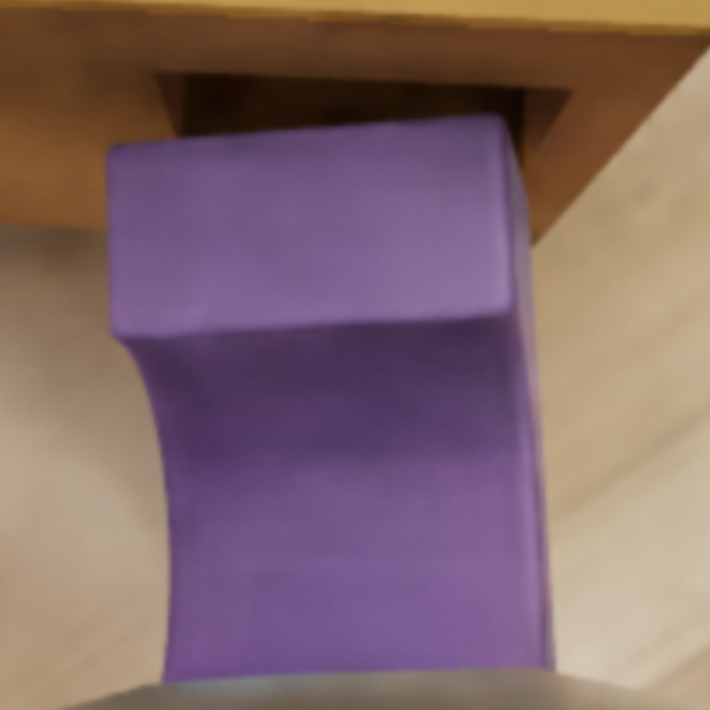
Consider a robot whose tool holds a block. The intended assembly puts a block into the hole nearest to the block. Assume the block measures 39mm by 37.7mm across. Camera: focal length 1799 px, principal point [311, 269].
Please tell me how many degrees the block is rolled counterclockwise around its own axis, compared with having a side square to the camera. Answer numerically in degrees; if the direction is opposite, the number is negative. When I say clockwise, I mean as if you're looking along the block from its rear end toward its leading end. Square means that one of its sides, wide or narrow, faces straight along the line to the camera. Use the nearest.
9
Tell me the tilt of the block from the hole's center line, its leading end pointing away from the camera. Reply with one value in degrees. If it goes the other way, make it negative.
1
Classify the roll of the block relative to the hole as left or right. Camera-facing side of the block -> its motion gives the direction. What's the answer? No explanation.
Left
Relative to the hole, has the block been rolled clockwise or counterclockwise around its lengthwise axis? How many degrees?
Counterclockwise, 10°
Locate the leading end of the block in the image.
[333, 168]
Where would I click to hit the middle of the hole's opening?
[357, 126]
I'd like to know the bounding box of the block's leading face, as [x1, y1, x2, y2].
[101, 108, 527, 215]
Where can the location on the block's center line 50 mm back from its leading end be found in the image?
[355, 667]
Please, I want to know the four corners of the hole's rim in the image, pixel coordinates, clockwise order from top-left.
[152, 70], [576, 88], [522, 170], [181, 155]
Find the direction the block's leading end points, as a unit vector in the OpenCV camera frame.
[-0.04, -0.99, 0.16]
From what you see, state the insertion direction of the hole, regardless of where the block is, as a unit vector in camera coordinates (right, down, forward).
[0.04, -0.99, 0.13]
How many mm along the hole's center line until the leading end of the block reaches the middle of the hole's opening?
5.0 mm
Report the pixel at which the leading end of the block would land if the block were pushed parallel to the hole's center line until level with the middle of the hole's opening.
[335, 119]
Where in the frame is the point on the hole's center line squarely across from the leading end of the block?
[355, 173]
